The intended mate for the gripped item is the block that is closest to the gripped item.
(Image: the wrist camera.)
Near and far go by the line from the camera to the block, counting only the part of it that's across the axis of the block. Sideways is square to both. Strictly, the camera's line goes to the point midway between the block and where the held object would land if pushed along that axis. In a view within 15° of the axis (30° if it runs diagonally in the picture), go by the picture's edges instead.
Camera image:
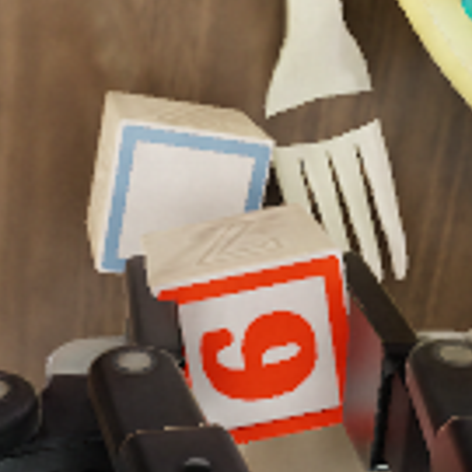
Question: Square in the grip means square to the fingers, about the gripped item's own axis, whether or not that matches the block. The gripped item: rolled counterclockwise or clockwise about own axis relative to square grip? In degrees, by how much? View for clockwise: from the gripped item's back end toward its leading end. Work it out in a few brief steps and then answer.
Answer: Across its leading end, its midline runs from (152, 309) to (311, 276)
Square in the fingers, that would run from (151, 294) to (312, 291)
So it's rolled about 11° counterclockwise
Answer: 11° counterclockwise
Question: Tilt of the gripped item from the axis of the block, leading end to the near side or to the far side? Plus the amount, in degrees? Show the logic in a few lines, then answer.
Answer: Leading end at (232, 293)
30 mm back along its center line: (261, 357)
If it were straight, that would be at (272, 363)
The difference has a component of 10.6 px to the near side
At about 5.59 px/mm, that's 10.6 / 5.59 = 1.9 mm
Its back end leans asin(1.9 / 30) = 4° that way, so its leading end points to the far side
Answer: 4° to the far side
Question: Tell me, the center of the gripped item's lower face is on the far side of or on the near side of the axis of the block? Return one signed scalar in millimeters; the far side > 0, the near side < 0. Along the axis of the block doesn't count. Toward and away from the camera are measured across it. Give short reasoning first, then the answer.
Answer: Leading end at (232, 293), block at (185, 209)
Gap along the axis ≈ 7.7 mm
Pushed straight on, it lands at (223, 278)
Its miss has a component of 79.2 px to the far side
Scale that way ≈ 4.85 px/mm
Offset = 79.2 / 4.85 = 16.3 mm
Answer: 16.3
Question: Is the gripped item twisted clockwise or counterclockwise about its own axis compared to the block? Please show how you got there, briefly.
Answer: Across its leading end, its midline runs from (152, 309) to (311, 276)
Matched to the block, that would run from (152, 282) to (310, 303)
So it's rolled about 20° counterclockwise
Answer: counterclockwise
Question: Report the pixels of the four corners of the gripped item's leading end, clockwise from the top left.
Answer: (136, 233), (300, 200), (322, 349), (167, 381)
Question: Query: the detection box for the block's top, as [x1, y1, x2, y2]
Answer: [99, 124, 273, 287]
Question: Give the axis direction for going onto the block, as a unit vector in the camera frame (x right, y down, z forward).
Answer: [-0.12, -0.34, 0.93]
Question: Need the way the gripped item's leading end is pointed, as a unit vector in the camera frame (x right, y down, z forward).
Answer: [-0.06, -0.30, 0.95]
